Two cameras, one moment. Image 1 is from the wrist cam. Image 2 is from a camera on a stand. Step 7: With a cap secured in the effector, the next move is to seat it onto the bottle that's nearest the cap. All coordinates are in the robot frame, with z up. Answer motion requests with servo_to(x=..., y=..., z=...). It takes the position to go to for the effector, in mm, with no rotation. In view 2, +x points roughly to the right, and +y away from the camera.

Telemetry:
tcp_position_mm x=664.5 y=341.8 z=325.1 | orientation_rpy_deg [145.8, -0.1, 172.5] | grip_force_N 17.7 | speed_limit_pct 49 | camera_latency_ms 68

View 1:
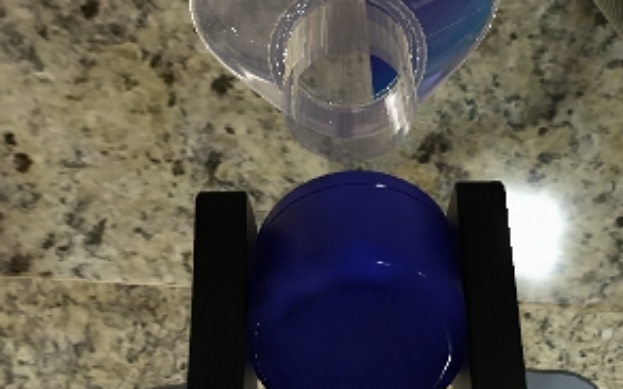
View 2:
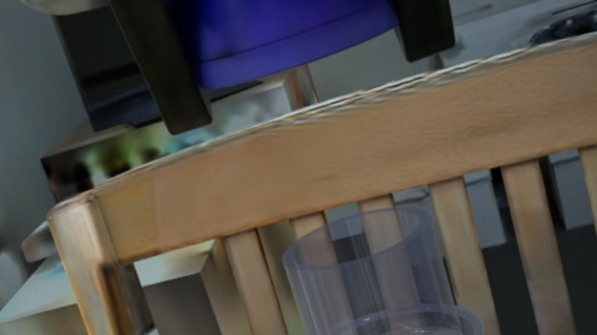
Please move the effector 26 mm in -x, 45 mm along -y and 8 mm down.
servo_to(x=638.5, y=296.8, z=317.1)
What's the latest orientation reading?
[145.8, -0.1, 172.5]
